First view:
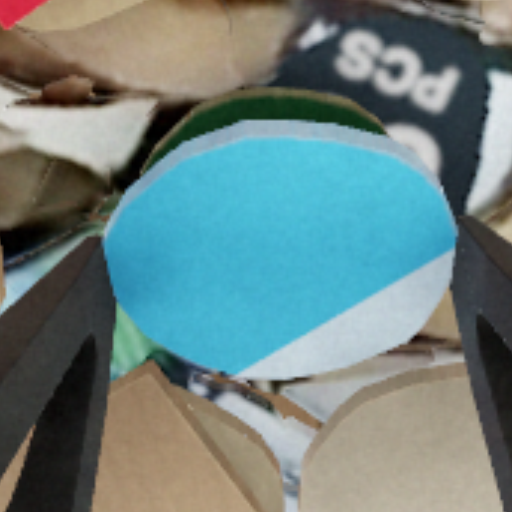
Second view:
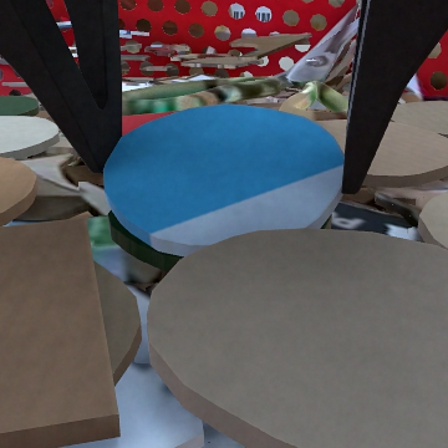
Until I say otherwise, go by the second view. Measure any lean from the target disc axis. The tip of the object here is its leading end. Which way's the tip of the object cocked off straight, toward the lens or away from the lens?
Away
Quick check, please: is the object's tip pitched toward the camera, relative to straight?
No
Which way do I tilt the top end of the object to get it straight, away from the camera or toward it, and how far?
Away from the camera, 16 degrees
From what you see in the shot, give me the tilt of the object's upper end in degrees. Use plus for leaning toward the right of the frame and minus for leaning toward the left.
-3°
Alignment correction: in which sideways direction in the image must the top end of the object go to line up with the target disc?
Right
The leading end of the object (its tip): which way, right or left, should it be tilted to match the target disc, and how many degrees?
Left, 3°
